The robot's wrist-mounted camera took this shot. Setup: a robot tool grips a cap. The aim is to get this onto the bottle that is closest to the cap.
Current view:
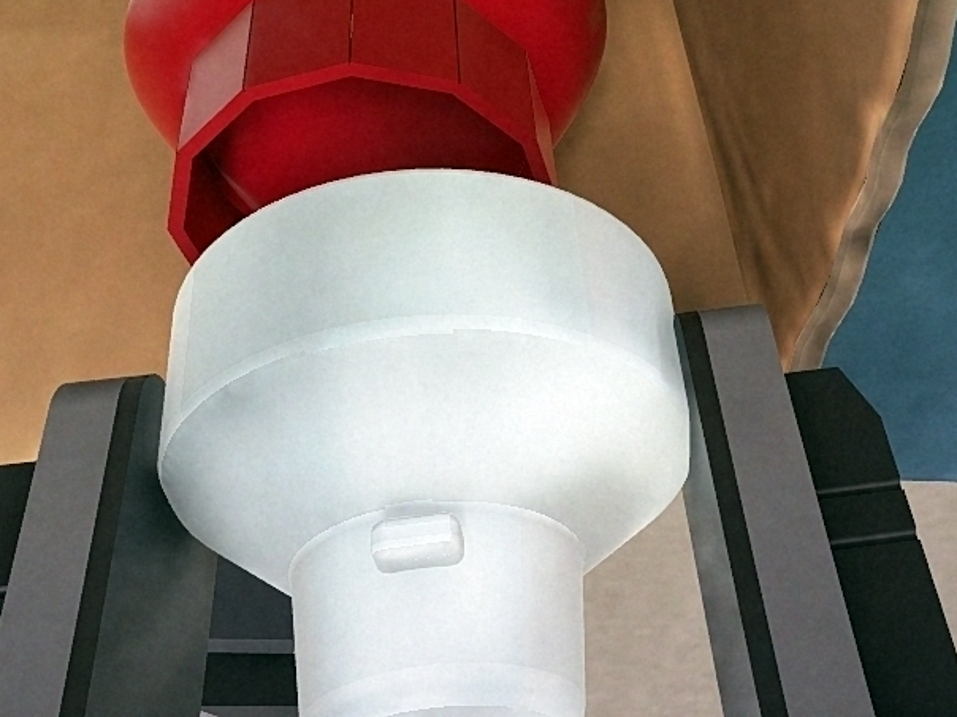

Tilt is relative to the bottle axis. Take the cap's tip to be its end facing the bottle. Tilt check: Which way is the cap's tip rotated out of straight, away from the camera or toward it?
The tip is rotated 7° toward the camera.

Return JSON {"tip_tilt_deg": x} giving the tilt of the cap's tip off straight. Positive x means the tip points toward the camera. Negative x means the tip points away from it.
{"tip_tilt_deg": 7}

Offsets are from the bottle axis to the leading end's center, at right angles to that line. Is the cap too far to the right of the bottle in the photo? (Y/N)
Y

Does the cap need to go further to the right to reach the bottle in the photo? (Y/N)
N

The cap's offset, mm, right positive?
5 mm
